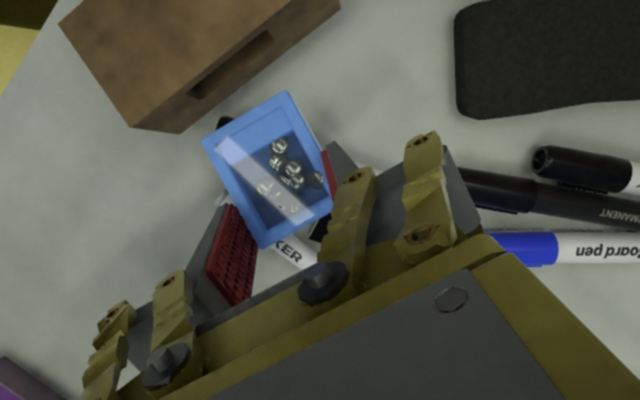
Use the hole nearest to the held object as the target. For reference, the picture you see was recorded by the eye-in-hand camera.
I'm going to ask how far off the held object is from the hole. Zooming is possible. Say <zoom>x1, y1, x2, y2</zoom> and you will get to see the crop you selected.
<zoom>50, 0, 330, 280</zoom>
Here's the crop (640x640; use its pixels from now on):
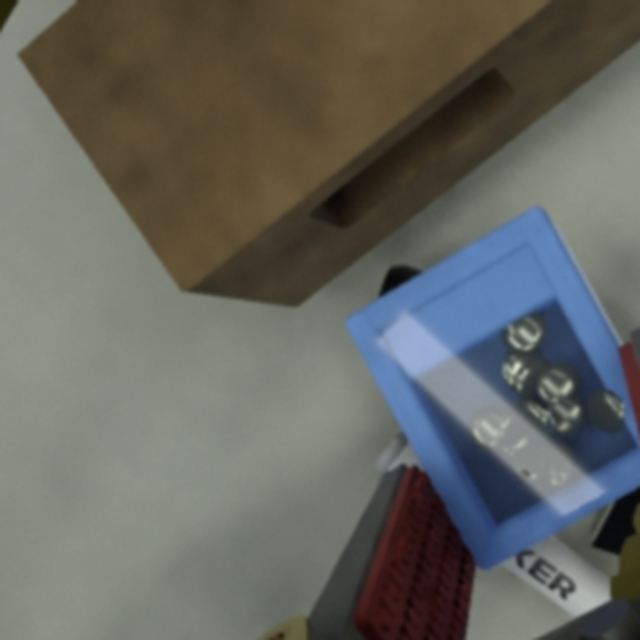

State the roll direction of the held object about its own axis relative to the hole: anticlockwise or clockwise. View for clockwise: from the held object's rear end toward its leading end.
clockwise

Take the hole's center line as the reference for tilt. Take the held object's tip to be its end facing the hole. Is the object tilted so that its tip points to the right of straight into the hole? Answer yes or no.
yes

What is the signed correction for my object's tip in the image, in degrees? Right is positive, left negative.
-6°

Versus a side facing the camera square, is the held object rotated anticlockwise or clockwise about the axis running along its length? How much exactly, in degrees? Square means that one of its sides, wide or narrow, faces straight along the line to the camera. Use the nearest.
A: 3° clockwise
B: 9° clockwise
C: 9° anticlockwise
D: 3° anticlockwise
C

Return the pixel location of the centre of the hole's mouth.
[414, 153]

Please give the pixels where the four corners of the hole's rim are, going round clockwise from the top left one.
[305, 215], [493, 65], [517, 94], [345, 229]

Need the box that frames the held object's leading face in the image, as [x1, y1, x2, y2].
[339, 200, 554, 327]

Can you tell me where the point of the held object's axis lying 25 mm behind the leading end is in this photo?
[513, 381]

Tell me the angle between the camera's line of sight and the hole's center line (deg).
70°

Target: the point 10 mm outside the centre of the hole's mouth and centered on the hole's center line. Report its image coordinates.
[444, 195]

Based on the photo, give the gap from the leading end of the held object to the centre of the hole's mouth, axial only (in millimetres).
22.1 mm

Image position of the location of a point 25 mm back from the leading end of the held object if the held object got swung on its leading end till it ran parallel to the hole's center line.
[525, 374]

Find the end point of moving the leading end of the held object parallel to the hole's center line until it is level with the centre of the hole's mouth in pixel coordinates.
[384, 173]

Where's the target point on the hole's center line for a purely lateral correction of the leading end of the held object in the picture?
[480, 247]
